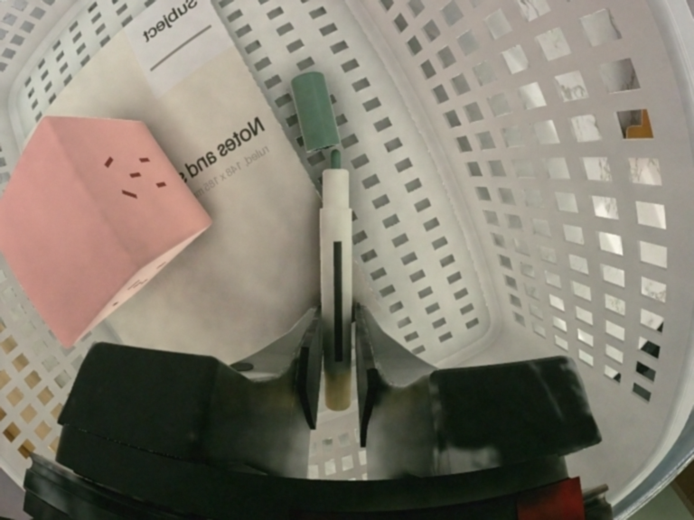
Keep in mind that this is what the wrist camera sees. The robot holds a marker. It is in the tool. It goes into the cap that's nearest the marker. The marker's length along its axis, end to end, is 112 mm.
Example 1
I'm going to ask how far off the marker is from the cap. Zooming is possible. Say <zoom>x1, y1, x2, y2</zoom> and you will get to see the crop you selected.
<zoom>270, 140, 380, 250</zoom>
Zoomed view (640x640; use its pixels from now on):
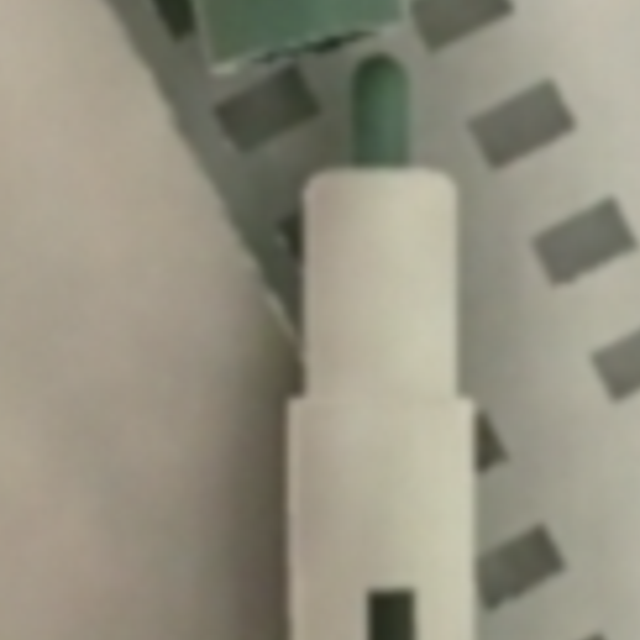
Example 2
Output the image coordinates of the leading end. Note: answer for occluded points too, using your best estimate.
x=380, y=55
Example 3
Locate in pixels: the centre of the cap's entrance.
x=310, y=47
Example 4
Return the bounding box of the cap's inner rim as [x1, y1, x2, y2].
[236, 28, 385, 66]
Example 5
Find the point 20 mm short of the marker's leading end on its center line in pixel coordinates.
x=381, y=353
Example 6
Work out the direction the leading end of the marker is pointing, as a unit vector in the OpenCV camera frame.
[0.00, -0.98, -0.19]
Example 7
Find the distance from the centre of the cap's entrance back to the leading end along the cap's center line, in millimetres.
1.6
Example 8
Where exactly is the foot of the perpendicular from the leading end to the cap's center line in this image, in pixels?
x=316, y=71
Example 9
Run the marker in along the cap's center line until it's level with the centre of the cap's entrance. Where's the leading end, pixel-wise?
x=374, y=31
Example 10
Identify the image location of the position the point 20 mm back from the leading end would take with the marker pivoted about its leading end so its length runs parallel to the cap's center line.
x=448, y=344
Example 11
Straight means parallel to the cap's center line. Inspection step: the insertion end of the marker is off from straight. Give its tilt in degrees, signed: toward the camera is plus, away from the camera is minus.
-5°
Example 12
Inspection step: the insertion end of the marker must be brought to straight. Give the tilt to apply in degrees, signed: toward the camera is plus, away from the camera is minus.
5°
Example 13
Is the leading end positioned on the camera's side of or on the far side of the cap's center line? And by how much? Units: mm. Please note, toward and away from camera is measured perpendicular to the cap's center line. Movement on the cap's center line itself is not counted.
Can't tell exactly from this view: somewhere between 11.0 mm to the camera's side and 8.0 mm to the far side. A closer look or another angle would help.
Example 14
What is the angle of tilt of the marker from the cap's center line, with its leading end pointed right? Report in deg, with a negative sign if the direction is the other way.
13
